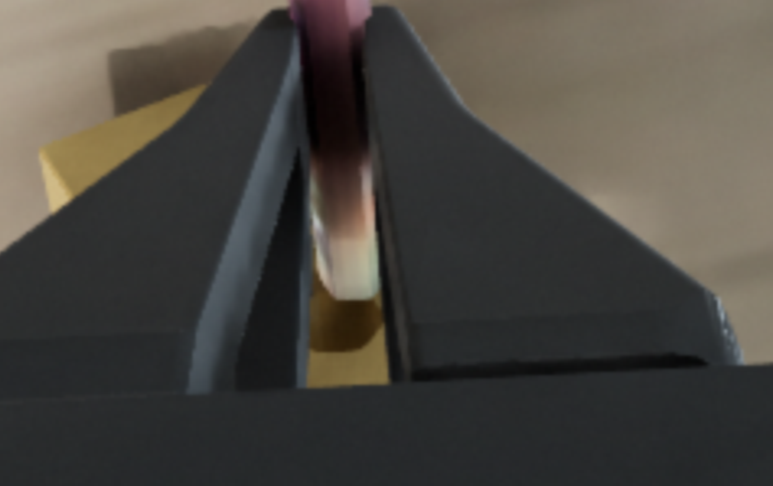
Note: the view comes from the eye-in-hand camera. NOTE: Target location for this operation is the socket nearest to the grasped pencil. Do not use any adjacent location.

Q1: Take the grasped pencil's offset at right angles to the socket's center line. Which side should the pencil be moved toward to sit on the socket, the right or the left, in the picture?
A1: left
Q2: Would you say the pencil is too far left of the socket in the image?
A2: No
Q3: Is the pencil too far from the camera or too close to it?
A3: Too far from the camera, by 3.2 mm.
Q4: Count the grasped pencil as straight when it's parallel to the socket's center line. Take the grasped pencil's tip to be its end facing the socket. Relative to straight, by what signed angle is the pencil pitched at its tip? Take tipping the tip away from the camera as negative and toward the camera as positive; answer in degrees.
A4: -6.9°
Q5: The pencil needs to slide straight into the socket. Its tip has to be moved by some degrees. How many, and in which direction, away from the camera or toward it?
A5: 6.9 degrees, toward the camera.
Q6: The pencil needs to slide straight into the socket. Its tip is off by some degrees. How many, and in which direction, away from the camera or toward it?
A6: 6.9 degrees, away from the camera.
